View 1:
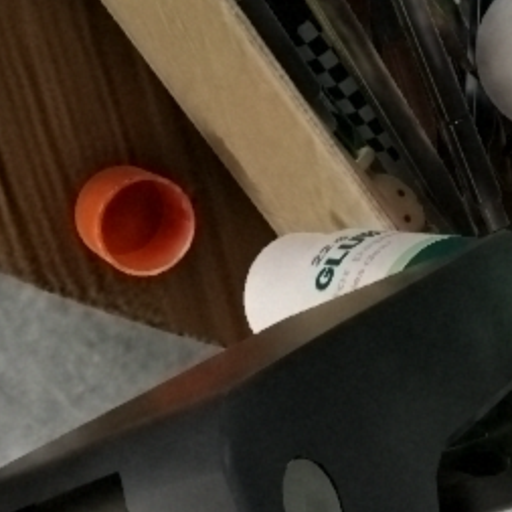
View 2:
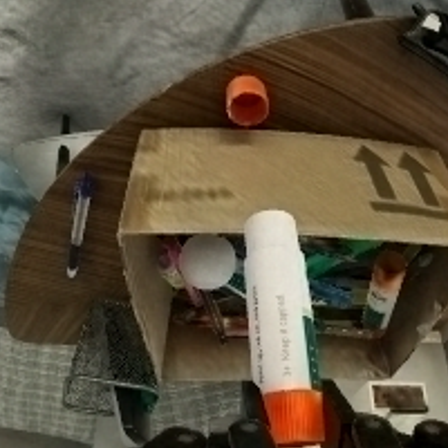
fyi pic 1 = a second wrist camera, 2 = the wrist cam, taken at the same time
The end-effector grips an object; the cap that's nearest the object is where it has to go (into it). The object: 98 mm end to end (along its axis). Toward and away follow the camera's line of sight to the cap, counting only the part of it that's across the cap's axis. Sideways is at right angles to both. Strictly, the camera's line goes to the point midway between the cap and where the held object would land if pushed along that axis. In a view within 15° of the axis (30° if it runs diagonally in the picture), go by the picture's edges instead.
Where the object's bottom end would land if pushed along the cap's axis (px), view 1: [140, 211]
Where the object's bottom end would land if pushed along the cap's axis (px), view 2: [254, 110]
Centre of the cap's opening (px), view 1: [146, 225]
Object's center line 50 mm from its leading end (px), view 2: [281, 326]
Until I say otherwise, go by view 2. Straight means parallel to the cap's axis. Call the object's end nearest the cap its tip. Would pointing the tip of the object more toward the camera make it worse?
Yes
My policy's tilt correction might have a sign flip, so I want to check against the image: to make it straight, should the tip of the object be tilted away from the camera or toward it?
The tip should be tilted away from the camera.
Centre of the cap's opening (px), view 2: [248, 109]
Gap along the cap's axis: 103.8 mm
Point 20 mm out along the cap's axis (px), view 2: [250, 125]
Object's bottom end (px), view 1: [300, 294]
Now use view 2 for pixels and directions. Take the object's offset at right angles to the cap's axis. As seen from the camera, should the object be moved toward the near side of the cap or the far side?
near
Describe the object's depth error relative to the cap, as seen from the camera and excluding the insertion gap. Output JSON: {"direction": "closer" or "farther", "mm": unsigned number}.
{"direction": "farther", "mm": 1.9}
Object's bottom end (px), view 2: [269, 225]
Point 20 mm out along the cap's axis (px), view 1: [170, 238]
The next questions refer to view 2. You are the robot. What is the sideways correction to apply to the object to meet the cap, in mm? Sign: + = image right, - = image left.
-3.7 mm
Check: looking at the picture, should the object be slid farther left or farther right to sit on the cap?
Farther left
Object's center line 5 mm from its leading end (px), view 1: [313, 297]
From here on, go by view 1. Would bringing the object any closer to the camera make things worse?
Yes
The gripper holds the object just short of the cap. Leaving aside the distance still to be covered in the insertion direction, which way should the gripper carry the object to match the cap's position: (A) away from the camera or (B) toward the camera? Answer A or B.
A
